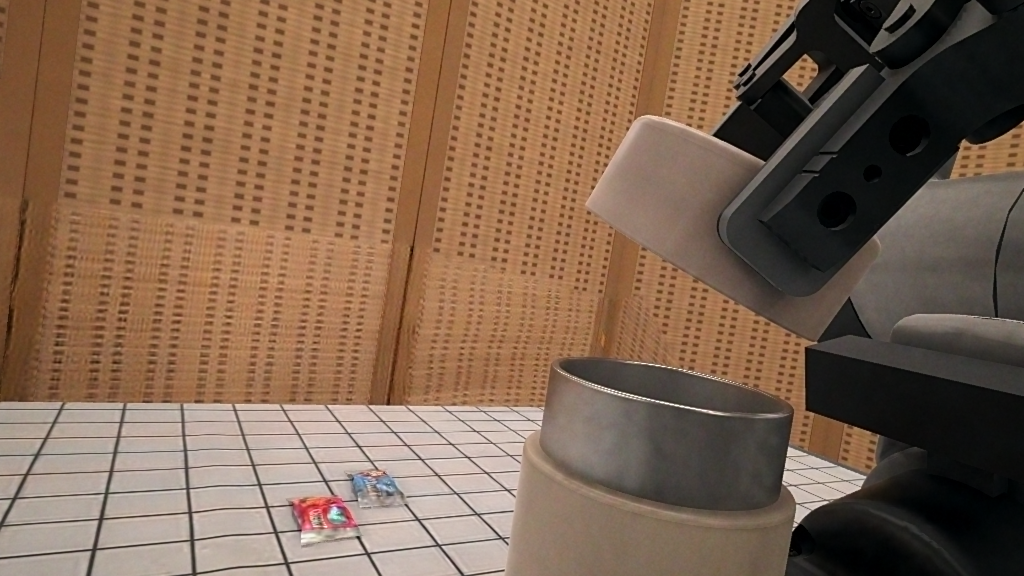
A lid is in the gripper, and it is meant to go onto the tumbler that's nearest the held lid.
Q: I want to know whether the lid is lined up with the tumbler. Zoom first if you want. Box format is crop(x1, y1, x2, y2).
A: crop(540, 90, 990, 540)
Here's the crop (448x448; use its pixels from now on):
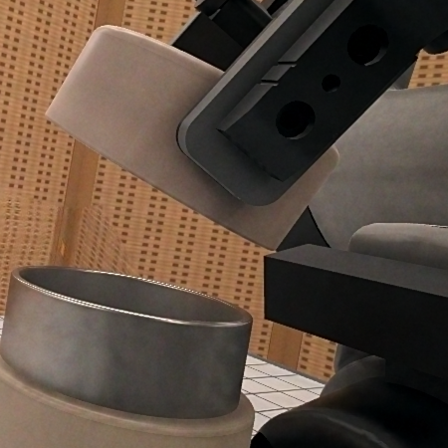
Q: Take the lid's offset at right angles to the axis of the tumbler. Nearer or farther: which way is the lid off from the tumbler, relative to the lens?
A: Farther
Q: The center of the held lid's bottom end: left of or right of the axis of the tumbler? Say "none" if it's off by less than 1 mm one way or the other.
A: Right
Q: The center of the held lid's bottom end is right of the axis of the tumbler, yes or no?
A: Yes
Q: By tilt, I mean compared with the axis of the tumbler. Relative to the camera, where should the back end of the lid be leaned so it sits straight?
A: Away from the camera
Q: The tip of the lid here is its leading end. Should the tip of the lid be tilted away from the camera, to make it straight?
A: No
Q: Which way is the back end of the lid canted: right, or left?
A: It's canted right.
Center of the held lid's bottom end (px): (153, 179)
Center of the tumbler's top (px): (126, 289)
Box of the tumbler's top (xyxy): [11, 264, 253, 324]
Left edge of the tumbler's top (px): (12, 267)
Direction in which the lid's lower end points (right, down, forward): [-0.49, 0.85, 0.22]
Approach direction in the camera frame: [-0.15, 0.99, 0.04]
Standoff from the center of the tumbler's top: 27 mm
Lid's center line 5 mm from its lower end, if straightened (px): (157, 159)
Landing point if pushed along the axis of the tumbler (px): (136, 287)
